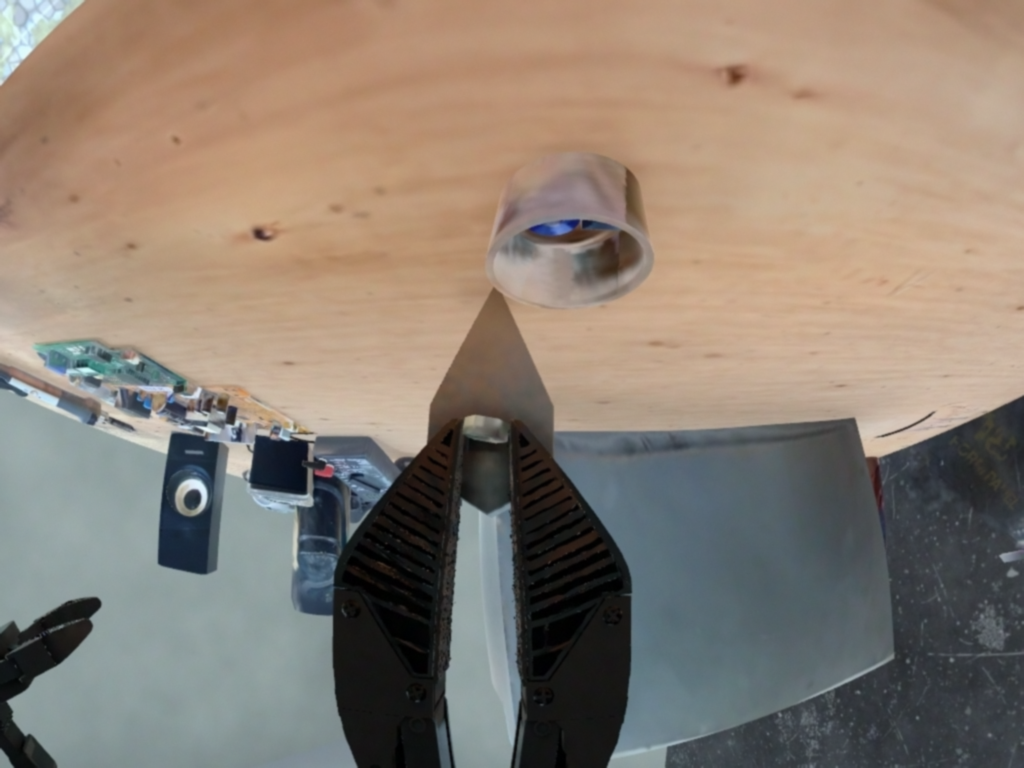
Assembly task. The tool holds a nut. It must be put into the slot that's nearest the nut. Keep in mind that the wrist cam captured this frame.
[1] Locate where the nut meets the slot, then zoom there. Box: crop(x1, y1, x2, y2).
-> crop(420, 390, 530, 500)
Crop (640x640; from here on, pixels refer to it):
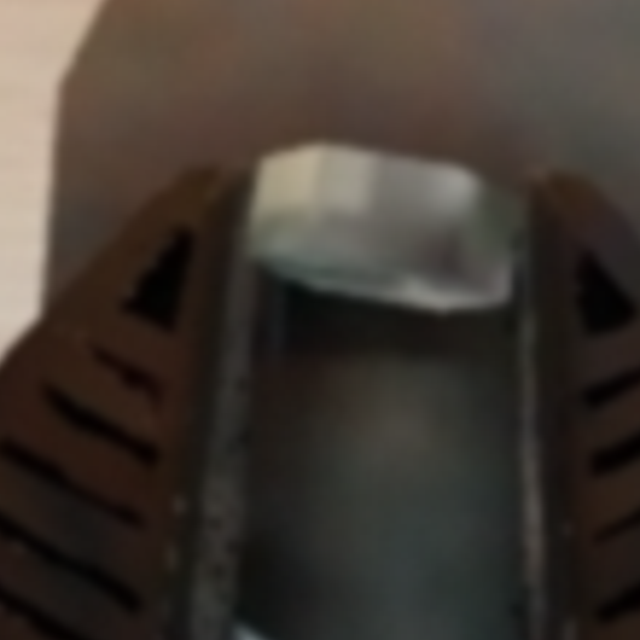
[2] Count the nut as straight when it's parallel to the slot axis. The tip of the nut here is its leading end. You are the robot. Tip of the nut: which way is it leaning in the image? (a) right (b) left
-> b
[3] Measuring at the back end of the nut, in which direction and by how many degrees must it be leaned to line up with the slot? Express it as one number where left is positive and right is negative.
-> +4°
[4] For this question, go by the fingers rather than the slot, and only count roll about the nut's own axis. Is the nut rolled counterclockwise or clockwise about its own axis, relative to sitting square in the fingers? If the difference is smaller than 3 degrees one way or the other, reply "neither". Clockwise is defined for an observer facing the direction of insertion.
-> clockwise
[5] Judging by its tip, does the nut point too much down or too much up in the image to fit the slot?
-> up
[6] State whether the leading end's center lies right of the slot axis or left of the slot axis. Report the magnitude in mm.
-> 0.3 mm left
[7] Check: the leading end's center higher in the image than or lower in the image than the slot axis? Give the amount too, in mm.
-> 0.3 mm higher
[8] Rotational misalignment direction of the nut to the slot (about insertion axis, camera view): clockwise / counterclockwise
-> clockwise
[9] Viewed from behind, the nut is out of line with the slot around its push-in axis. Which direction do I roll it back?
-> Counterclockwise
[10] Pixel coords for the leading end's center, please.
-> [386, 250]
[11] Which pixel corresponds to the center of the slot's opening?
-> [405, 295]
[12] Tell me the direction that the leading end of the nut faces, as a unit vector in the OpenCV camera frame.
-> [-0.03, 0.29, 0.96]
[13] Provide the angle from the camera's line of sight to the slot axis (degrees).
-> 13
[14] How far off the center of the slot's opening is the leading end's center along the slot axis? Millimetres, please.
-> Hard to tell from nearly end-on: about 0 to 11 mm. A side view would settle it.
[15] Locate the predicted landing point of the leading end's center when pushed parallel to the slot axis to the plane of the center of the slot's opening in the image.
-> [400, 289]
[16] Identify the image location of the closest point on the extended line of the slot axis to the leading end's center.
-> [392, 257]
